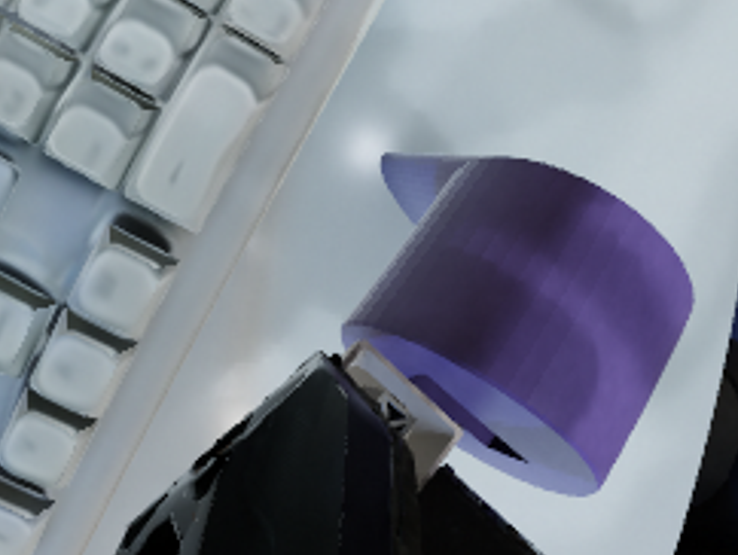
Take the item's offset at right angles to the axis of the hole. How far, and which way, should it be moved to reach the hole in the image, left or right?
10.9 mm right
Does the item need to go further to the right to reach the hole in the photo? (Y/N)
Y
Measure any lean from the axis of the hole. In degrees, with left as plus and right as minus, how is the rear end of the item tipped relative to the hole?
+2°
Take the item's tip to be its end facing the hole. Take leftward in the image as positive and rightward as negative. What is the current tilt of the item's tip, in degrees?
-2°
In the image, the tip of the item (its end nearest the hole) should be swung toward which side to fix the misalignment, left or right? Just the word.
left
